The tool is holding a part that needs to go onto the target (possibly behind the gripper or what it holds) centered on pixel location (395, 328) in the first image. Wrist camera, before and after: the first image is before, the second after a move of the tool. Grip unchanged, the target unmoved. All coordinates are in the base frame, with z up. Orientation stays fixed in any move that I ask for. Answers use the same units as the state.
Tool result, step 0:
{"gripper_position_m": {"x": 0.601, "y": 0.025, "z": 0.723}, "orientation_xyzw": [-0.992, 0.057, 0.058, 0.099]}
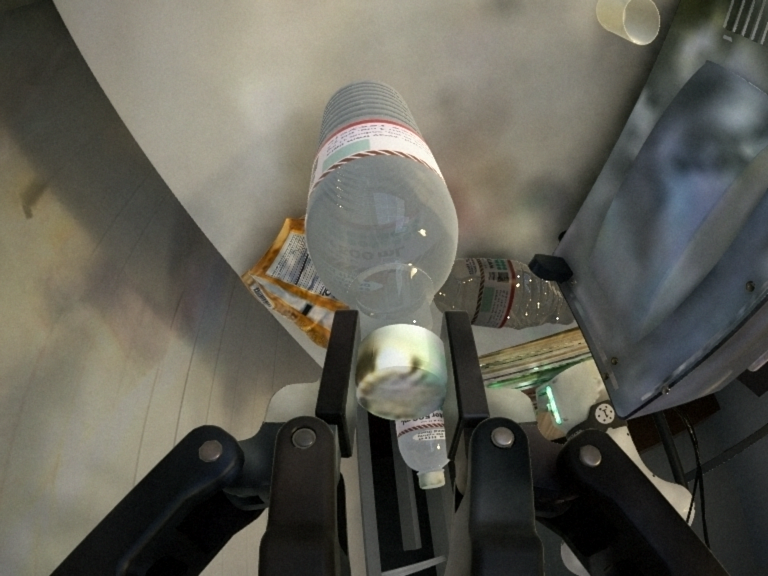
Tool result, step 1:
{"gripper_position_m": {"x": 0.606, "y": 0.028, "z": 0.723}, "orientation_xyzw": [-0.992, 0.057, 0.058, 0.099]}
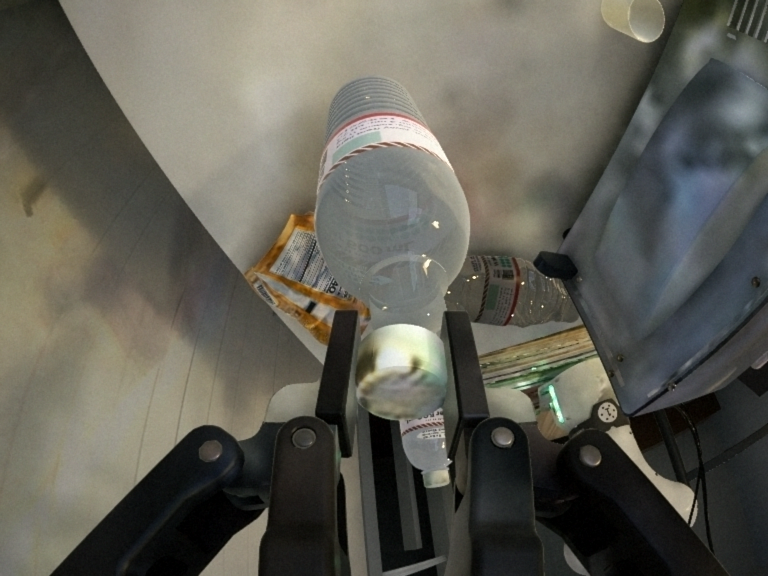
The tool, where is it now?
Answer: {"x": 0.606, "y": 0.028, "z": 0.723}
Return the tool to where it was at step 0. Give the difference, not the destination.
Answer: {"x": -0.005, "y": -0.003, "z": 0.000}
